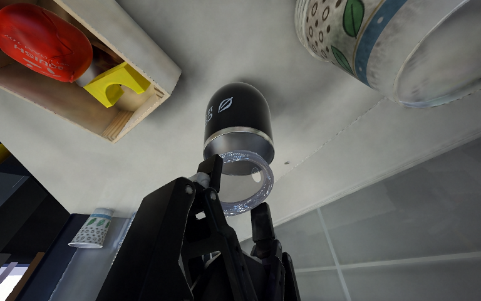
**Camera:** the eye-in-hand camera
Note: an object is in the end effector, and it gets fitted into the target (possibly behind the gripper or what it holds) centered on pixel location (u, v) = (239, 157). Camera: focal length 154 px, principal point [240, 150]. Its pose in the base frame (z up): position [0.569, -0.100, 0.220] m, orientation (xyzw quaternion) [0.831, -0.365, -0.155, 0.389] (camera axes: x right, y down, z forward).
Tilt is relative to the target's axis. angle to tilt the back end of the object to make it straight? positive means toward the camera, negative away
-19°

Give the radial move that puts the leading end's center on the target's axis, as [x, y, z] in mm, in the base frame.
[10.9, 4.3, 0.0]

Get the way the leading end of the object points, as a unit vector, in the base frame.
[-0.37, -0.08, -0.93]

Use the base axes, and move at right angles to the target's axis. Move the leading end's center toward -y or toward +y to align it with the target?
+y

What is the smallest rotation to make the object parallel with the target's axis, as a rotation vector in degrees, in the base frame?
[4, -22, 0]

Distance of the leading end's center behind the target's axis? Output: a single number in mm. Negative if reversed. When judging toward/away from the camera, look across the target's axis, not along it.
10.9

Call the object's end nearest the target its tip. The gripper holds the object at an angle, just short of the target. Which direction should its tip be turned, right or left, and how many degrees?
Right, 11 degrees

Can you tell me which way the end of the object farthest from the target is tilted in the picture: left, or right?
Right
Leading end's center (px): [235, 178]
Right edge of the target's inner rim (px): [273, 156]
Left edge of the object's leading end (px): [200, 184]
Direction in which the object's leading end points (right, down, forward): [-0.22, -0.49, 0.84]
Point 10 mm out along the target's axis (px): [239, 164]
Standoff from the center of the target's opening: 20.5 mm
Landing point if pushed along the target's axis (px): [235, 163]
